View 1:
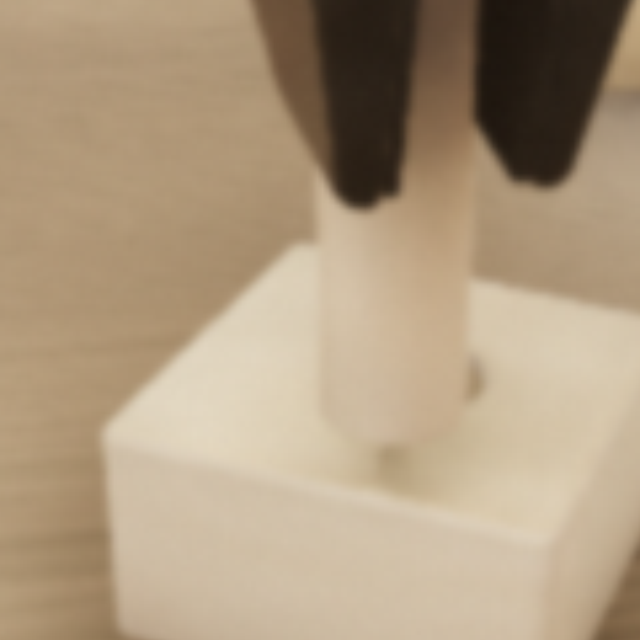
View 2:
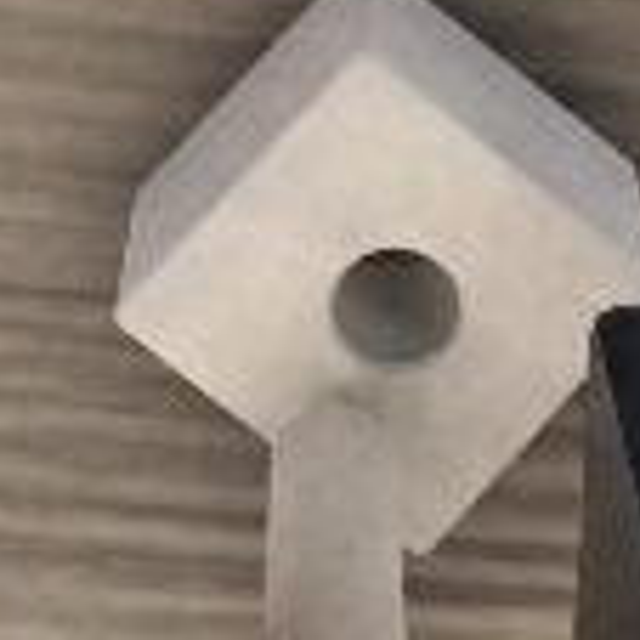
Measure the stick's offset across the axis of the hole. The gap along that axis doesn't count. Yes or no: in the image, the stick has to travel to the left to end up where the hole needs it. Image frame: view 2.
No

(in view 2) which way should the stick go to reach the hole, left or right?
right

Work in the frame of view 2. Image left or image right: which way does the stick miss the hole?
Image left

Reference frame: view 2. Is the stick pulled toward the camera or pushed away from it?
pushed

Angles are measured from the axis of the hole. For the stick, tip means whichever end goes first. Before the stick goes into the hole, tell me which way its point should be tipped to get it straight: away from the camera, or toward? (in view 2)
Toward

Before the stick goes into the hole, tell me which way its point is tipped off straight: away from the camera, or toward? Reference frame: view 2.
Away

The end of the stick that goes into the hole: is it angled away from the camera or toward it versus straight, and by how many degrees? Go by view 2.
Away from the camera, 2°
